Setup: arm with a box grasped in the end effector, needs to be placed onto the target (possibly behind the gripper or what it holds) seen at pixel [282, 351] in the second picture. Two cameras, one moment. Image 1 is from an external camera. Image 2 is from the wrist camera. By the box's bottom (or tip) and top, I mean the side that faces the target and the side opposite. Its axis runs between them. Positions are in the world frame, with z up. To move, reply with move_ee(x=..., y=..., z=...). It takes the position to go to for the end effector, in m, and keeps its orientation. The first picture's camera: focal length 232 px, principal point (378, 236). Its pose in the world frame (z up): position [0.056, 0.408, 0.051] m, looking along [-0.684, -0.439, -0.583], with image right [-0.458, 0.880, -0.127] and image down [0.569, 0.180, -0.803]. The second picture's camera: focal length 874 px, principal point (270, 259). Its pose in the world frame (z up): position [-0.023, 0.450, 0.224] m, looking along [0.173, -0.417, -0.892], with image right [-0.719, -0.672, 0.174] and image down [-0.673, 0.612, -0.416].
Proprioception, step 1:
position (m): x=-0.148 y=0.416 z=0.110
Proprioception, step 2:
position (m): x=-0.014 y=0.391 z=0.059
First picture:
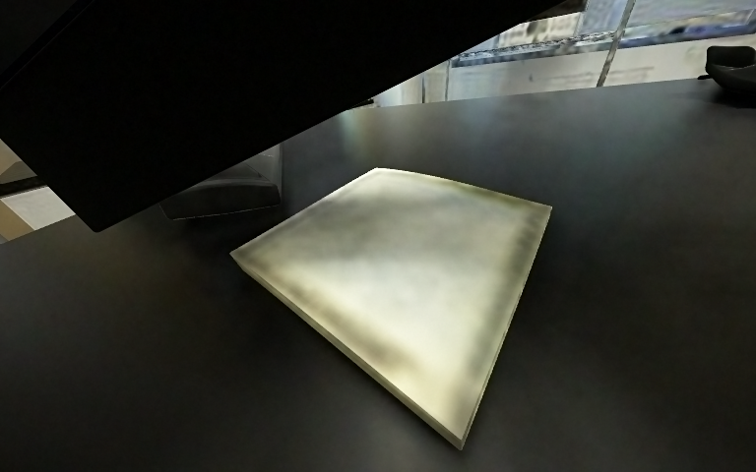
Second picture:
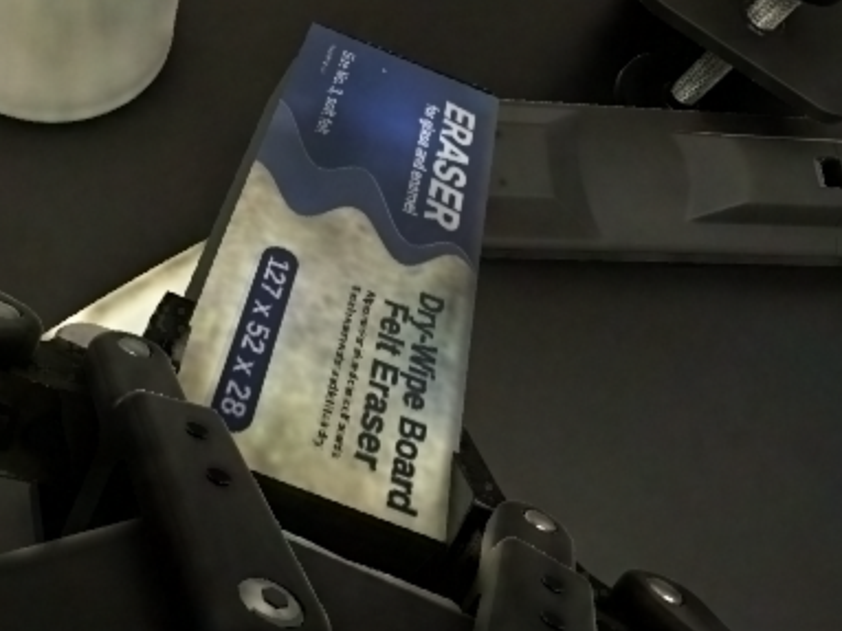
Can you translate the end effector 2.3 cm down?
move_ee(x=-0.014, y=0.391, z=0.036)
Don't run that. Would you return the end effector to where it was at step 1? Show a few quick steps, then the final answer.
Now at x=-0.014 y=0.391 z=0.059
Move by x=-0.134 y=0.025 z=0.051
x: -0.014 - 0.134 = -0.148
y: 0.391 + 0.025 = 0.416
z: 0.059 + 0.051 = 0.110
Answer: move_ee(x=-0.148, y=0.416, z=0.110)
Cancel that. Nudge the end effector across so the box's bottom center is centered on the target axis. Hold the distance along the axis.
move_ee(x=-0.014, y=0.391, z=0.059)
